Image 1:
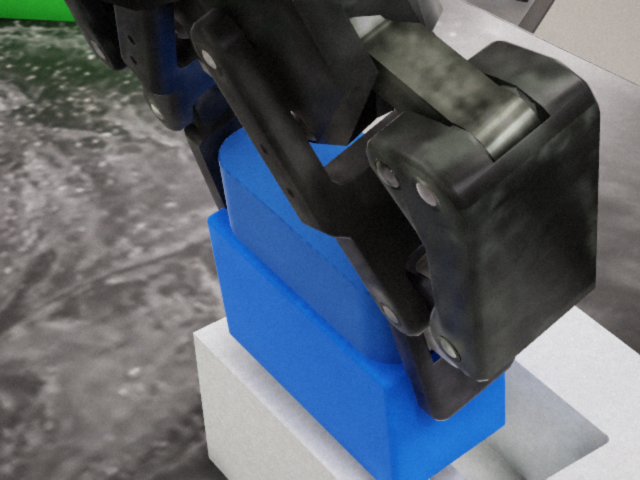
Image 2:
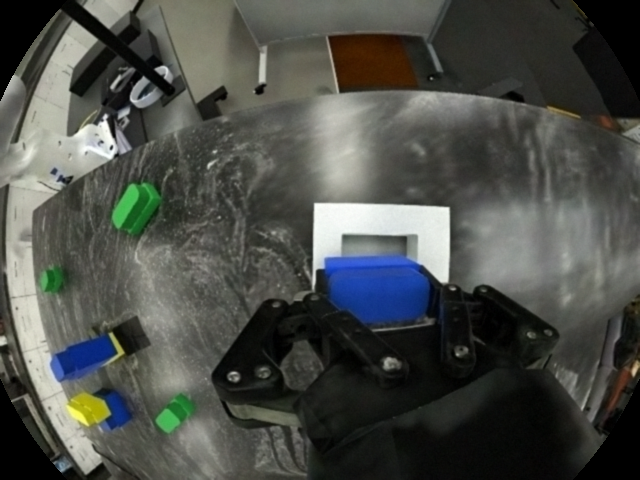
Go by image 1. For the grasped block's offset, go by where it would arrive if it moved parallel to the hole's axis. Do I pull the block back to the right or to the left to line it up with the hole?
right
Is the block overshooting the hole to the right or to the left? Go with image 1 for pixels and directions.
left
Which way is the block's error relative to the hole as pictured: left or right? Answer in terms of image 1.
Left
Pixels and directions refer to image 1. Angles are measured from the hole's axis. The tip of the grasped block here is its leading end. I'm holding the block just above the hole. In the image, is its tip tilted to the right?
Yes
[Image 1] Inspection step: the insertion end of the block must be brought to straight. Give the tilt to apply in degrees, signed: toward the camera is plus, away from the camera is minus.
8°
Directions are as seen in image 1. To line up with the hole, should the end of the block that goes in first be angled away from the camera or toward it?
toward
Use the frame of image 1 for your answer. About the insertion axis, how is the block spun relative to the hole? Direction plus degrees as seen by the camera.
CCW 2°
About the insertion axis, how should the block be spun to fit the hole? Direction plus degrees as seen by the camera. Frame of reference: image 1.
CW 2°
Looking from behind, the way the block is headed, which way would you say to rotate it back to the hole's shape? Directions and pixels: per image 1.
Clockwise.
